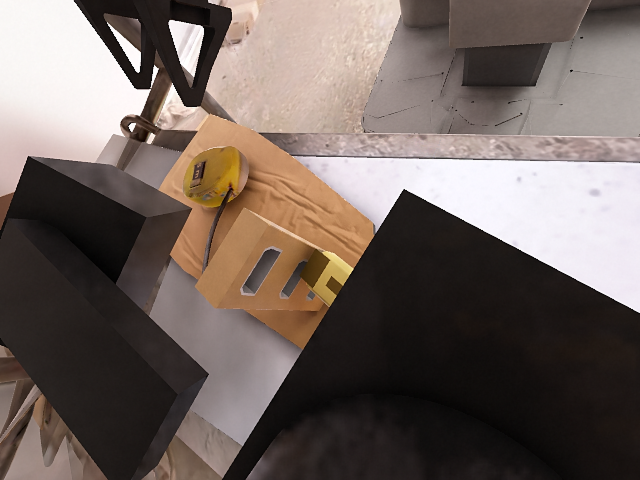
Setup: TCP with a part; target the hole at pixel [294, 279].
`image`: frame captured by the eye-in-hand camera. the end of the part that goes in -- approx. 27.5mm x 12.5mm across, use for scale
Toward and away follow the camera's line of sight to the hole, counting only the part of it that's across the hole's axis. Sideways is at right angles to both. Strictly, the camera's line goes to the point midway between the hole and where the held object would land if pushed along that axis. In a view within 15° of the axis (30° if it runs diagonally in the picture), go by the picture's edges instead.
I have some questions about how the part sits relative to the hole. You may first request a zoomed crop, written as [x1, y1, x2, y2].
[250, 190, 400, 340]
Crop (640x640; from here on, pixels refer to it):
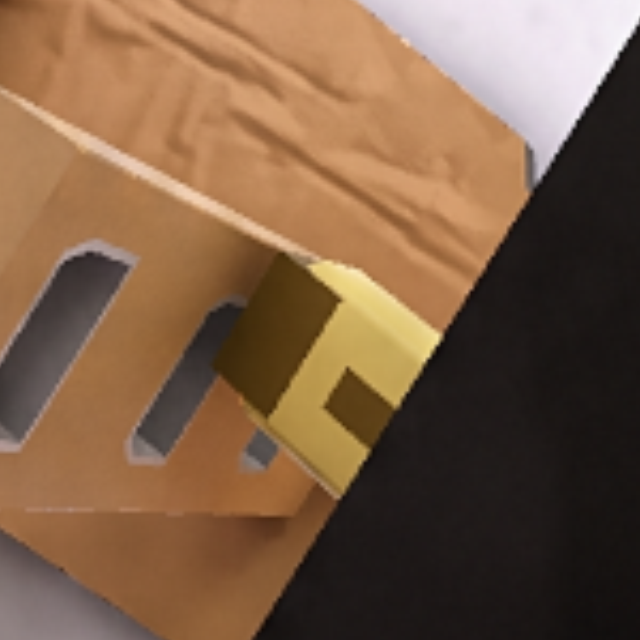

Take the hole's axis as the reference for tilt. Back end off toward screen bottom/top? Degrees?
Toward screen bottom, 5°

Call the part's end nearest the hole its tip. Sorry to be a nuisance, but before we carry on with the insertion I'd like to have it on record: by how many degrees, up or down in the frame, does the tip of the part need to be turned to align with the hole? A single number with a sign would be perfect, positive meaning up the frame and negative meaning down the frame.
-5°

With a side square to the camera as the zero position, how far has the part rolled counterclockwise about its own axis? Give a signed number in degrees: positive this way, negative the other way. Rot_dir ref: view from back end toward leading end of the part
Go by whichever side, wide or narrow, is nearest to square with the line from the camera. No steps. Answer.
17

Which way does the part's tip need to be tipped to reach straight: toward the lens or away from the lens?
Toward the lens, by 8°.

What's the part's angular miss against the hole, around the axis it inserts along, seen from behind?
7 degrees counterclockwise

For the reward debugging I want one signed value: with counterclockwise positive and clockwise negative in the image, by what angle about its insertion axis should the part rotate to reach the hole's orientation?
-7°

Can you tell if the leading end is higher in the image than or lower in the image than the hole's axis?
higher
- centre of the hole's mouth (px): (191, 380)
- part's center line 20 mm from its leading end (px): (350, 385)
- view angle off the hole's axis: 62 deg
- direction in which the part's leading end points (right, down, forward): [-0.63, -0.48, 0.61]
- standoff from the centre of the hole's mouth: 0.43 cm
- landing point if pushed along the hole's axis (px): (249, 300)
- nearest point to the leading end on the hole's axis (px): (210, 395)
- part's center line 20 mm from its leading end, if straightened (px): (364, 381)
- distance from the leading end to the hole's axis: 1.60 cm
